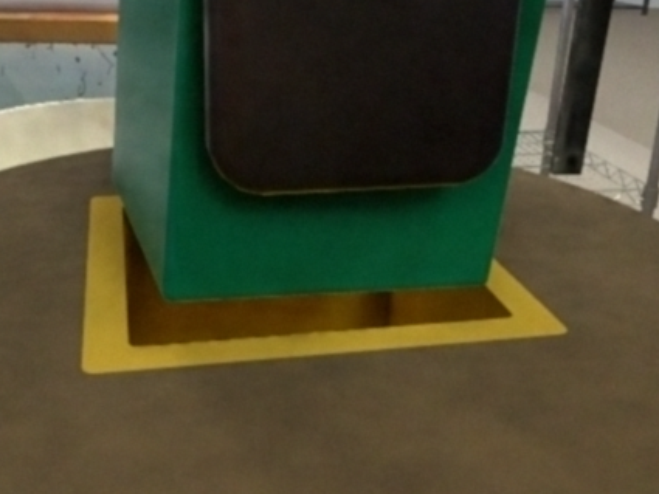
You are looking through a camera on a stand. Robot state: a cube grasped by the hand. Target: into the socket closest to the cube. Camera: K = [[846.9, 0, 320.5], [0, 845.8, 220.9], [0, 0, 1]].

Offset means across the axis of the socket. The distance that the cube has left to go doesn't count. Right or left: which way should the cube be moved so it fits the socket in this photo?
right
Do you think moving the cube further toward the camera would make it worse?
No
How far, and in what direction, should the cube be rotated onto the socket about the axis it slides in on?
7 degrees clockwise
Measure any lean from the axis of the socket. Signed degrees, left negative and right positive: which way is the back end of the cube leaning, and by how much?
+5°
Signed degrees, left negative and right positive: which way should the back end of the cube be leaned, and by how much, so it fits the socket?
-5°
